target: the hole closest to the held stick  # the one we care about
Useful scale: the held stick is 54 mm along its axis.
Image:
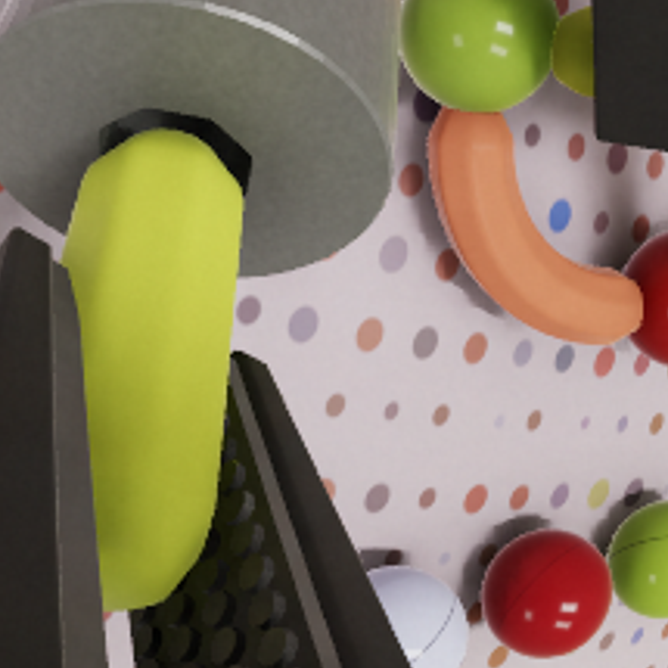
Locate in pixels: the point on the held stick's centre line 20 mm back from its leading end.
[145, 290]

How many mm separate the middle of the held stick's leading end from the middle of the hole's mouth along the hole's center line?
2.2 mm

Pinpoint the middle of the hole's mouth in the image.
[173, 163]

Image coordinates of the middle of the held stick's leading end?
[168, 168]

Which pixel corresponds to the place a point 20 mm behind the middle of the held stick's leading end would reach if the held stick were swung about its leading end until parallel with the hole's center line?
[131, 313]

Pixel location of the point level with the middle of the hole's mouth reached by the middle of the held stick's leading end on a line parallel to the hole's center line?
[171, 154]

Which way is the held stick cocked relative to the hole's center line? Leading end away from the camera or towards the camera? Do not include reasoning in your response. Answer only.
away

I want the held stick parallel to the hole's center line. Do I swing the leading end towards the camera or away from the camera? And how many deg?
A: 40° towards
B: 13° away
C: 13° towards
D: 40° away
C

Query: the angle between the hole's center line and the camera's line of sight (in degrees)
53

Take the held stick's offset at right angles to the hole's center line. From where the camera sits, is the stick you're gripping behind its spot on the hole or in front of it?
In front

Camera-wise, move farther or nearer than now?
Farther

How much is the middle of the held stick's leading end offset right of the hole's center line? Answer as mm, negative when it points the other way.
-0.5

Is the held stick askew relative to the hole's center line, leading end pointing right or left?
left

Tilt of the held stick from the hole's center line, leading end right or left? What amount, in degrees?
2° left
